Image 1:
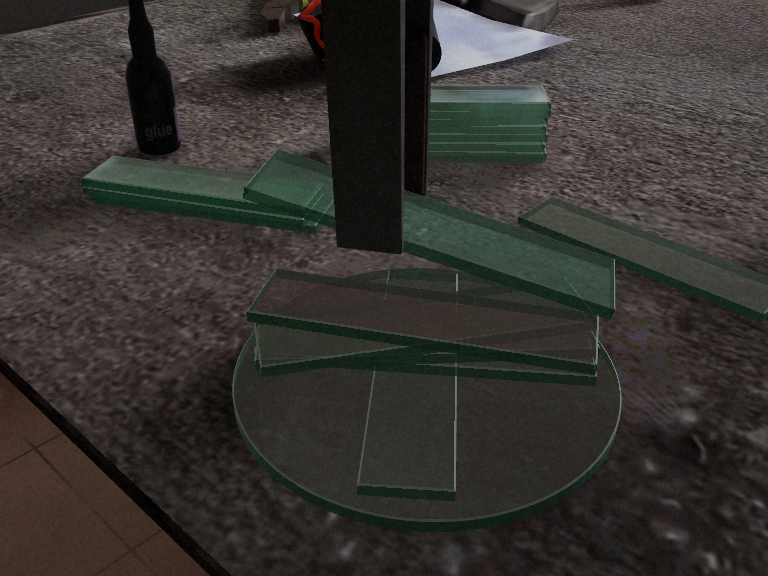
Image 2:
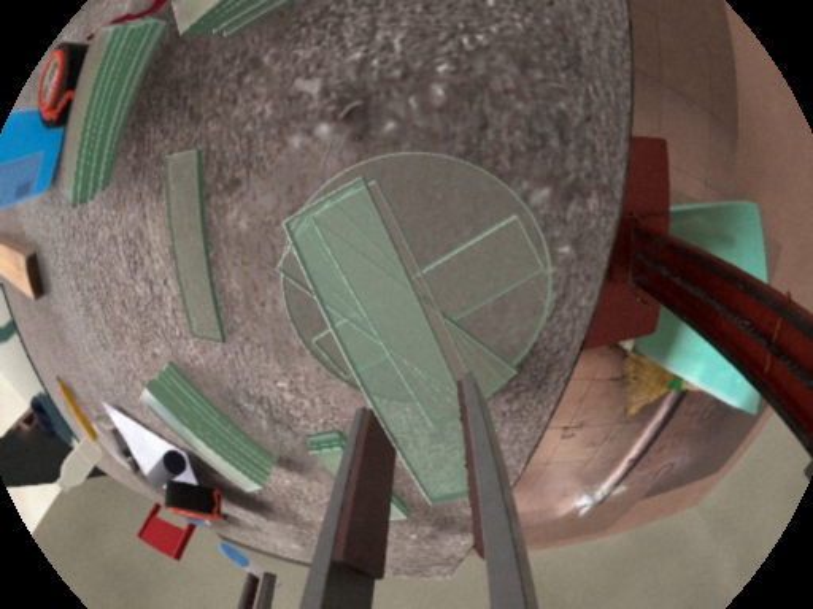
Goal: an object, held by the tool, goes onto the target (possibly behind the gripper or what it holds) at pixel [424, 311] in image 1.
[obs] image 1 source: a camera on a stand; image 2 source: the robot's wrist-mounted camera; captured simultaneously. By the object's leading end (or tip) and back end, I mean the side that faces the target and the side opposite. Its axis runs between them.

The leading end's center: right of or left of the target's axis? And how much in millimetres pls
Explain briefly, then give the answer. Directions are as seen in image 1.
Leading end at x=432, y=234, target at x=424, y=311
Gap along the axis ≈ 32.2 mm
Pushed straight on, it lands at x=429, y=314
Its miss has a component of 5.2 px right
Scale that way ≈ 2.85 px/mm
Offset = 5.2 / 2.85 = 1.8 mm
=> Right, 1.8 mm

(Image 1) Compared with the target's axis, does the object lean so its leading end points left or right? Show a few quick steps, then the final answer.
Leading end at x=432, y=234
10 mm back along its center line: x=440, y=209
If it were straight, that would be at x=433, y=207
The difference has a component of 7.0 px right
At about 3.12 px/mm, that's 7.0 / 3.12 = 2.2 mm
Its back end leans asin(2.2 / 10) = 13° that way, so its leading end points left
=> Left

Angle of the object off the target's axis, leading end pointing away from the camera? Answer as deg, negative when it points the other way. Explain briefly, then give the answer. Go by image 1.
Leading end at x=432, y=234
10 mm back along its center line: x=440, y=209
If it were straight, that would be at x=433, y=207
The difference has a component of 0.8 px toward the camera
At about 1.46 px/mm, that's 0.8 / 1.46 = 0.5 mm
Its back end leans asin(0.5 / 10) = 3° that way, so its leading end points away from the camera
=> +3

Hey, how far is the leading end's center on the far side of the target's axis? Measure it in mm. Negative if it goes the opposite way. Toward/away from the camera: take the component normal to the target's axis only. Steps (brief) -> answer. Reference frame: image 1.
Image 1: leading end at x=432, y=234, target at x=424, y=311
Image 2: leading end at x=403, y=370, target at x=408, y=328
Let g be the gap along the axis, d the offset away from image 1's camera, and s the offset to the right in image 1
s ≈ 1.8 mm
In image 1 it looks 25.4 mm out along the axis: 0.82 g + 0.58 d = 25.4
In image 2 it looks 0.0 mm across the axis (right is positive): -0.75 d - 0.66 s = 0.0
Solving: g = 32.1 mm, d = -1.6 mm
=> -1.6

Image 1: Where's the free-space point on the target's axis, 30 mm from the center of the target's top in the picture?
x=426, y=238

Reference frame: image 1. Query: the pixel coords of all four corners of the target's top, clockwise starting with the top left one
x=276, y=268, x=599, y=311, x=598, y=363, x=247, y=312

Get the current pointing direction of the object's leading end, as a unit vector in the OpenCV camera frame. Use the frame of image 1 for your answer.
[-0.22, 0.77, 0.60]

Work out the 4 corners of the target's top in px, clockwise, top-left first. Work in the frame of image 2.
x=307, y=216, x=374, y=179, x=485, y=410, x=432, y=426

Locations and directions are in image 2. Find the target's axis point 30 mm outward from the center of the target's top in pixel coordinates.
x=403, y=372

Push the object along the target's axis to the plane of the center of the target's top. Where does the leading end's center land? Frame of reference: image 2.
x=409, y=323

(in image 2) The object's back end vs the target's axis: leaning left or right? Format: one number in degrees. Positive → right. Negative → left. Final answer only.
-6

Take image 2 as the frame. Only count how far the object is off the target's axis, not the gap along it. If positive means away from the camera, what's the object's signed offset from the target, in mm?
-2.4 mm

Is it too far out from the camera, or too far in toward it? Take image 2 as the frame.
Too far in toward the camera, 2.4 mm.
